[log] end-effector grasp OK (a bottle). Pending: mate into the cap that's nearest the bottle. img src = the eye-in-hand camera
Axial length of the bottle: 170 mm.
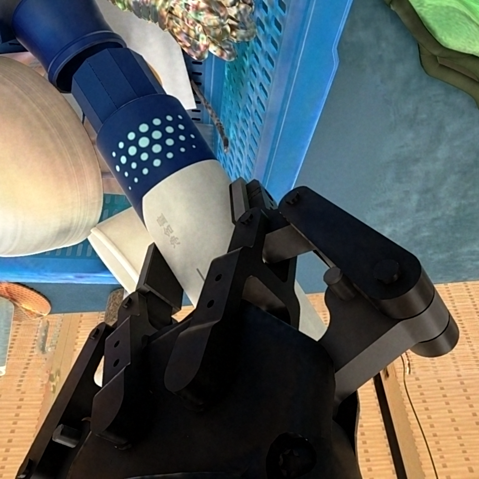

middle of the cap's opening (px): (91, 68)
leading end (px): (110, 80)
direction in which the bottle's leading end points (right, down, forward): [-0.54, -0.84, 0.07]
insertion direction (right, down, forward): [-0.55, -0.81, -0.22]
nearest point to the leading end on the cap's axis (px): (110, 94)
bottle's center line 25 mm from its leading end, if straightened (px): (139, 122)
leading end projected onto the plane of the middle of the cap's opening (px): (89, 50)
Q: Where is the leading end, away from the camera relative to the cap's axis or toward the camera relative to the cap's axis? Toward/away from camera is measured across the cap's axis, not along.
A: toward
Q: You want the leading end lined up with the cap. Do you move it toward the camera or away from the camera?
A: away
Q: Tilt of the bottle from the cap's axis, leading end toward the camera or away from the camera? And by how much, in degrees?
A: away, 17 degrees
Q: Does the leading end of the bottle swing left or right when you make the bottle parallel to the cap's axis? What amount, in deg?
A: left, 3 degrees
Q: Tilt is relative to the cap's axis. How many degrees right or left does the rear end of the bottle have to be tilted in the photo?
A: 3° right.
